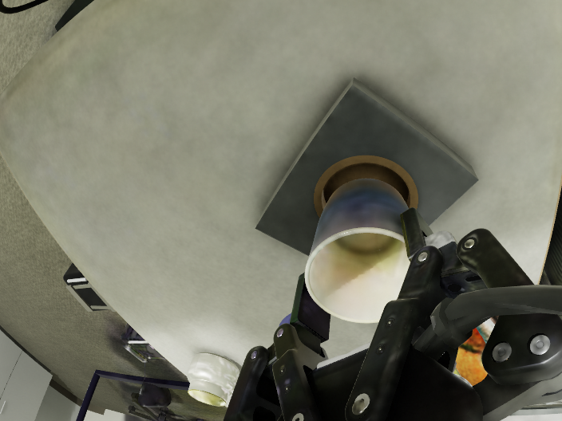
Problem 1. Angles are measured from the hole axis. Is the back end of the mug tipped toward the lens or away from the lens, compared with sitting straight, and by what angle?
Toward the lens, 7°

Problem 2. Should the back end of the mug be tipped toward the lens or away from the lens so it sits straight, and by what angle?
Away from the lens, 7°
